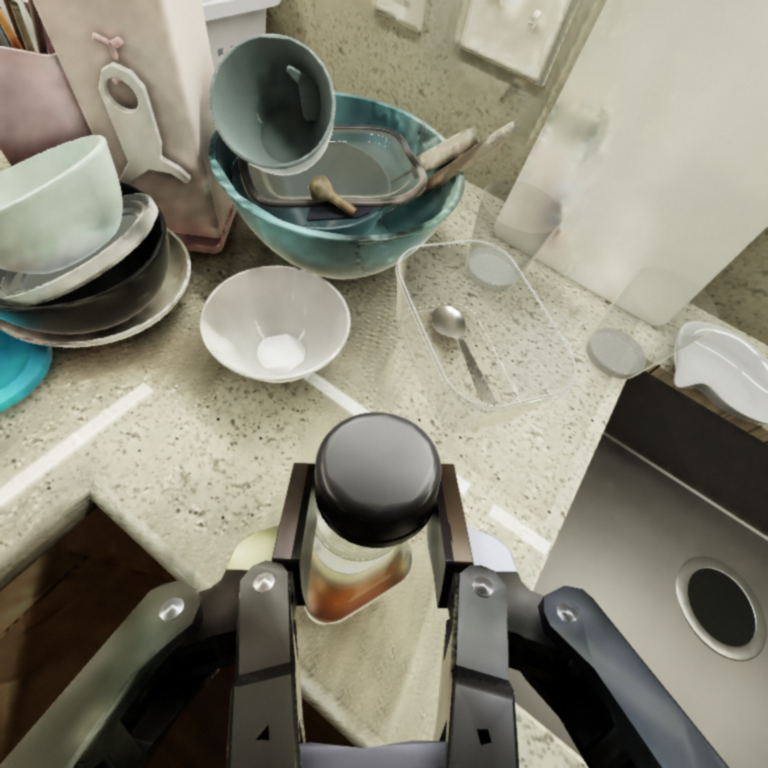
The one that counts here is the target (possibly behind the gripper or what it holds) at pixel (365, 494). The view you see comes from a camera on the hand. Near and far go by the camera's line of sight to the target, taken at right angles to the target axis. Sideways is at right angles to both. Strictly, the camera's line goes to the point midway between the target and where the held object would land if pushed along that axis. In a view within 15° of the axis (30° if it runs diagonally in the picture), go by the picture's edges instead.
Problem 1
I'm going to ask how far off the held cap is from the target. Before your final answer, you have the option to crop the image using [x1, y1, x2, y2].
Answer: [230, 340, 450, 560]
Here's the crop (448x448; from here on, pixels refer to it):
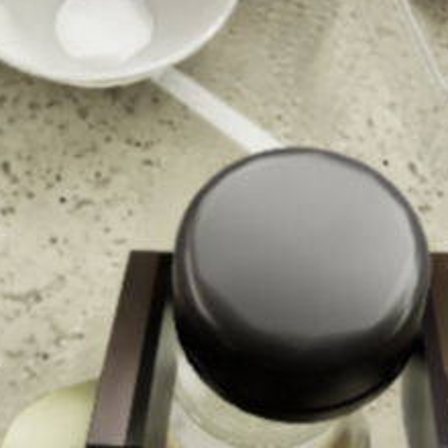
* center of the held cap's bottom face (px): [297, 297]
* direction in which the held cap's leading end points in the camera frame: [-0.06, 0.70, 0.71]
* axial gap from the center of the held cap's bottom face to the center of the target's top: 10.0 mm
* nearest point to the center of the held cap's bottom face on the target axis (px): [283, 297]
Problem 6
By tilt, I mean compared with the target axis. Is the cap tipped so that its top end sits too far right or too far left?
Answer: left
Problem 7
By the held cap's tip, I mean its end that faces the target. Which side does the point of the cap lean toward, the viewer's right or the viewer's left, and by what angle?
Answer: The viewer's right, 9°
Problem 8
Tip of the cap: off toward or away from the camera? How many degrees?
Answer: Toward, 11°
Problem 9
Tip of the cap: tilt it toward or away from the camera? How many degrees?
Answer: Away, 11°
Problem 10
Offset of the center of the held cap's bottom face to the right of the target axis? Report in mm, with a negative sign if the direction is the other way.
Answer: 2.0
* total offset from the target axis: 2.2 mm
